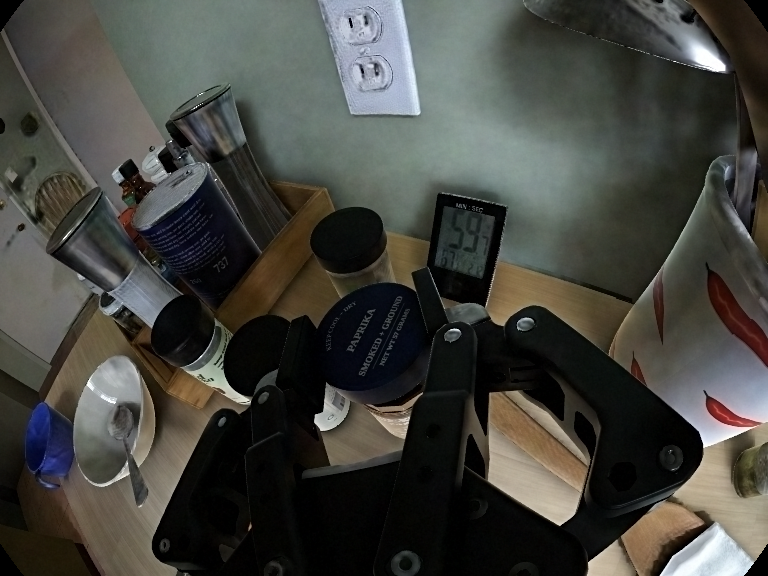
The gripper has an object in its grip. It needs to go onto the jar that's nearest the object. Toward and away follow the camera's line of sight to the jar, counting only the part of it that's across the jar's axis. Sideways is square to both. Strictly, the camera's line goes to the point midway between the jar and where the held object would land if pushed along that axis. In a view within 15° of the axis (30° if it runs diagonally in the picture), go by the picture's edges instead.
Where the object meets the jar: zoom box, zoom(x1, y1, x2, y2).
zoom(270, 250, 470, 450)
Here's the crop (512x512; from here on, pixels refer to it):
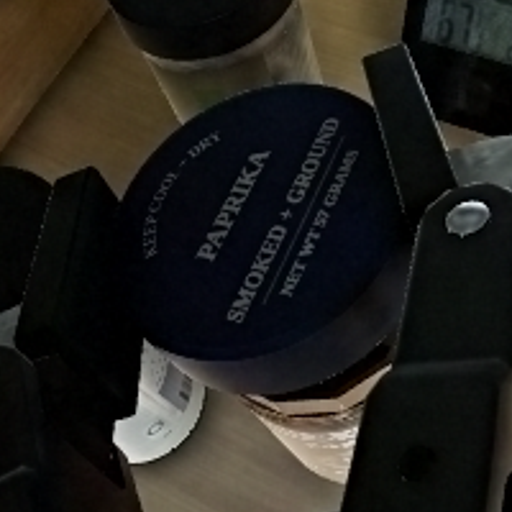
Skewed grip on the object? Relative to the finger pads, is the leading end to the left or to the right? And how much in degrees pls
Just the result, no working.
0°
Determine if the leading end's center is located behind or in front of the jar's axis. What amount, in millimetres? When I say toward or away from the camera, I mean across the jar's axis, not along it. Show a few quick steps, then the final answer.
Leading end at x=280, y=251, jar at x=303, y=290
Gap along the axis ≈ 22.5 mm
Pushed straight on, it lands at x=304, y=300
Its miss has a component of 10.4 px toward the viewer
Scale that way ≈ 4.88 px/mm
Offset = 10.4 / 4.88 = 2.1 mm
=> in front, 2.1 mm
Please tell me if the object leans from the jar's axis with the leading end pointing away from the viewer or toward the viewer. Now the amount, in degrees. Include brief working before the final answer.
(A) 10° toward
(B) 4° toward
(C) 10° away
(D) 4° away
Leading end at x=280, y=251
10 mm back along its center line: x=255, y=218
If it were straight, that would be at x=266, y=223
The difference has a component of 10.5 px away from the viewer
At about 5.71 px/mm, that's 10.5 / 5.71 = 1.8 mm
Its upper end leans asin(1.8 / 10) = 10° that way, so its leading end points toward the viewer
=> A
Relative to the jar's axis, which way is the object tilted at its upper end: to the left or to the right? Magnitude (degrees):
left, 7°
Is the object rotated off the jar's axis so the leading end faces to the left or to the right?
right
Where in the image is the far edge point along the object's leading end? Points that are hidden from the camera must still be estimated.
x=236, y=151
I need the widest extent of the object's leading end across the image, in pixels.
308 px
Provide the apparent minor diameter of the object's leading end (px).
241 px
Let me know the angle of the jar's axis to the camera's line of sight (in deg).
24°
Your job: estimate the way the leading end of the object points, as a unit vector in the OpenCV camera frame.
[0.37, 0.64, 0.68]
